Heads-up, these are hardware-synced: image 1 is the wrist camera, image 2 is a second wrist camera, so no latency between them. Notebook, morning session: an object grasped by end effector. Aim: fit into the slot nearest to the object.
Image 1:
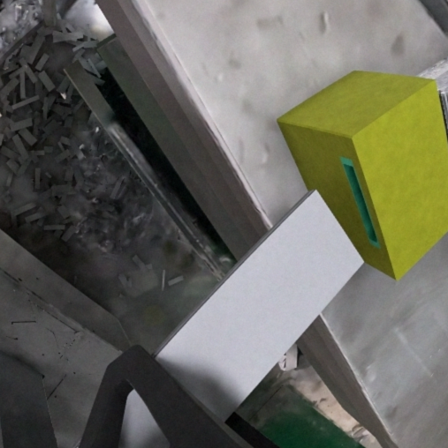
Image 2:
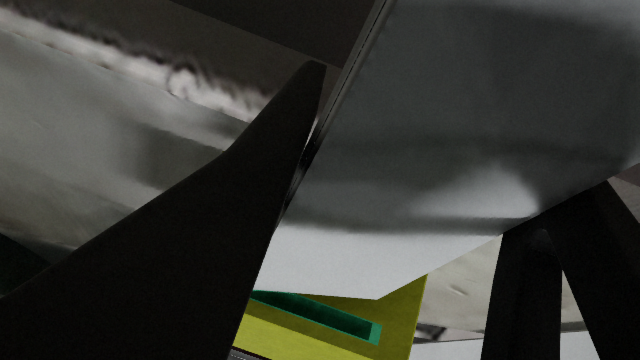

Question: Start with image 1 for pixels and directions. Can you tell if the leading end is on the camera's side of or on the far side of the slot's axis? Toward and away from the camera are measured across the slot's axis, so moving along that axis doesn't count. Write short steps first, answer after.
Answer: Image 1: leading end at [338, 227], slot at [362, 205]
Image 2: leading end at [312, 286], slot at [309, 309]
Let g be the gap along the axis, d the offset away from image 1's camera, and s the offset downward in image 1
s ≈ 0.4 mm
In image 1 it looks 11.9 mm out along the axis: 0.89 g + 0.45 d = 11.9
In image 2 it looks -4.2 mm across the axis (down is positive): -0.96 d - 0.29 s = -4.2
Solving: g = 11.2 mm, d = 4.3 mm
=> far side

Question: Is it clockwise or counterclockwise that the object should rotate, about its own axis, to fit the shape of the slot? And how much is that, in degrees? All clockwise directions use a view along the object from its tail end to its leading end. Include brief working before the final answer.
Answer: Across its leading end, its midline runs from [312, 189] to [360, 261]
Matched to the slot, that would run from [321, 190] to [352, 258]
So it's rolled about 15° counterclockwise
=> clockwise, 15 degrees

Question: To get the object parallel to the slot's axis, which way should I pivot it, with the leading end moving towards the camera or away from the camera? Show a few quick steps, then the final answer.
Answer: If it were straight, the object would be seen about 68° from end-on
It's seen about 65° from end-on
Its tail end leans 68 - 65 = 3° towards the camera, so its leading end points away from the camera
=> towards

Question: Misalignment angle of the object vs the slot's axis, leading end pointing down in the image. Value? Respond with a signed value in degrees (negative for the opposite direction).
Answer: -6

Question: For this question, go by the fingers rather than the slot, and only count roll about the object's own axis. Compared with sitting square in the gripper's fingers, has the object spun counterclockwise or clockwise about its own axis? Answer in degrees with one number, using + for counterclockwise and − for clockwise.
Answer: 13
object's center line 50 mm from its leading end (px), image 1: [246, 327]
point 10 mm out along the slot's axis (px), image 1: [343, 221]
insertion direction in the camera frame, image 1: [0.73, -0.65, 0.22]
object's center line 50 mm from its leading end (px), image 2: [356, 247]
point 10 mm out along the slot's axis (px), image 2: [318, 301]
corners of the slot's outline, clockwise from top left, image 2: [250, 278], [372, 323], [368, 340], [244, 295]
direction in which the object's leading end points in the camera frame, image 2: [-0.19, 0.30, 0.93]
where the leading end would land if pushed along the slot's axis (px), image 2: [302, 296]
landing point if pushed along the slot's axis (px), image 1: [358, 209]
